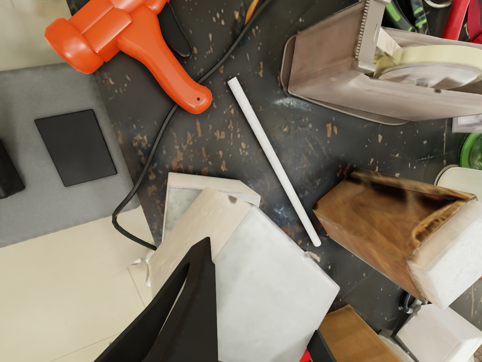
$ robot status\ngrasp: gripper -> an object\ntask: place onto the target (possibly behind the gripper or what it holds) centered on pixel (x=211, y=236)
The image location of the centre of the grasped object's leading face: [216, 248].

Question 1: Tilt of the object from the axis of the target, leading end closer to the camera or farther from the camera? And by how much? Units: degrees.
Farther, 5°
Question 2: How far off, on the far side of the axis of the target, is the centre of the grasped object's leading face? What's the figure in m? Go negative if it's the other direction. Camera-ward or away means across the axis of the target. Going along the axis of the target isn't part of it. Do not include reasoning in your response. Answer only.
0.003
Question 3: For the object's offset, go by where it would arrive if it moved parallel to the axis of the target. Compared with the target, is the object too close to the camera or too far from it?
Too far
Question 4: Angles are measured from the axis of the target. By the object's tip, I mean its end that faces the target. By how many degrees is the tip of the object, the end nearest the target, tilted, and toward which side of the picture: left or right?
10° to the left
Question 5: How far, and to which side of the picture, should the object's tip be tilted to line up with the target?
10° to the right
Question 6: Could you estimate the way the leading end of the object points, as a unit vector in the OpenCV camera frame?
[-0.42, -0.08, 0.90]
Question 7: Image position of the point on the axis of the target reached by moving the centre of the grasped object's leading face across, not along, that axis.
[214, 245]
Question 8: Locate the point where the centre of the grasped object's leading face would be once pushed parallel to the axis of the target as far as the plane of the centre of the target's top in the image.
[213, 239]
